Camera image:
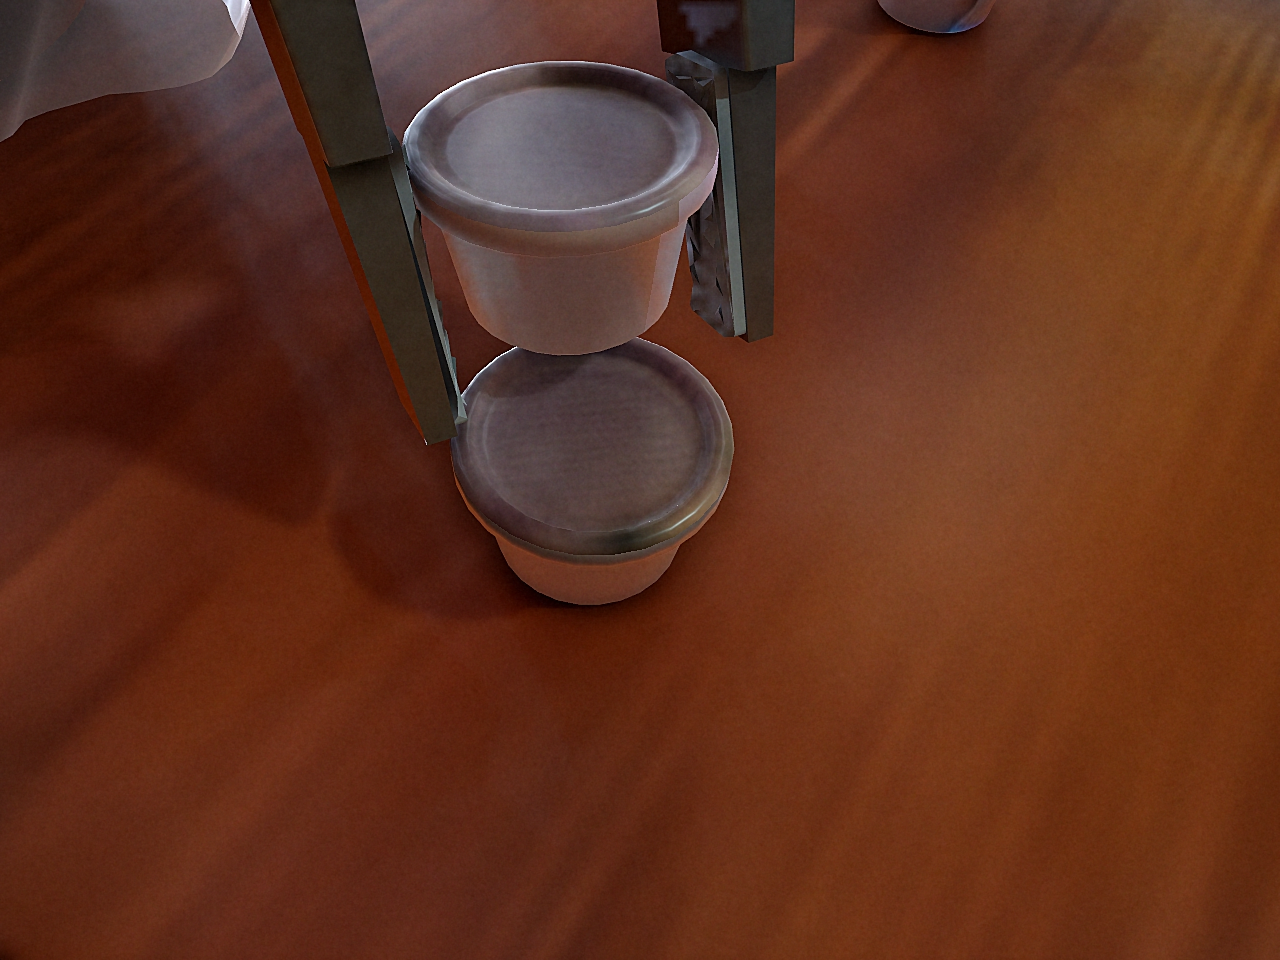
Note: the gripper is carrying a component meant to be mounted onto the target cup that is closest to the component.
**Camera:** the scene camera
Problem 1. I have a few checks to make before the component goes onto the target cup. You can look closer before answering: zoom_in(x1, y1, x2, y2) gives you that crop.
zoom_in(290, 50, 910, 670)
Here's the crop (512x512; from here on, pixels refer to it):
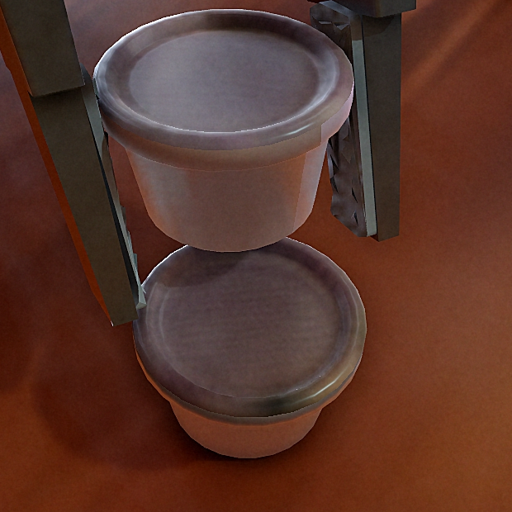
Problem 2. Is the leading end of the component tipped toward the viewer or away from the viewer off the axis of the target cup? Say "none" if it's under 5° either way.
Toward
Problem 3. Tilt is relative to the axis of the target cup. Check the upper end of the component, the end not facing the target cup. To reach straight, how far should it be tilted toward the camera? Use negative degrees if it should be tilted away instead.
6°
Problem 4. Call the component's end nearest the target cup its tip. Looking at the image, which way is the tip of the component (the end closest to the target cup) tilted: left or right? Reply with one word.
right
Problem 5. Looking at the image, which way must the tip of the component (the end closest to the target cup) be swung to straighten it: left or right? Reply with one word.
left
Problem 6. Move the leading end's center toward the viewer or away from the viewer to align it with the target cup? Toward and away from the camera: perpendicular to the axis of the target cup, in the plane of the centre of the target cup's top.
Toward
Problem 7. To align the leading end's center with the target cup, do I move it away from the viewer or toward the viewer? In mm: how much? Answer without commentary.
Toward, 19.4 mm
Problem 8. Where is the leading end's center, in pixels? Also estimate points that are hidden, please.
(230, 199)
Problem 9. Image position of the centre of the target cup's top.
(250, 313)
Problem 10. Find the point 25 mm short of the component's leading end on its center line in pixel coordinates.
(223, 72)
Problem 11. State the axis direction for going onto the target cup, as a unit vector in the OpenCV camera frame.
[-0.06, 0.58, 0.81]
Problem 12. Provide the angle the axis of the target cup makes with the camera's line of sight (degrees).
38°
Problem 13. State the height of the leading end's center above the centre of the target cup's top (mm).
8.2 mm
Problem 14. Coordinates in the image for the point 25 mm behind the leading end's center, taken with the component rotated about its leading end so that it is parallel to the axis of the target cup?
(232, 82)
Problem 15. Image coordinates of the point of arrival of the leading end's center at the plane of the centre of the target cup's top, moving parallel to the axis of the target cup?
(230, 231)
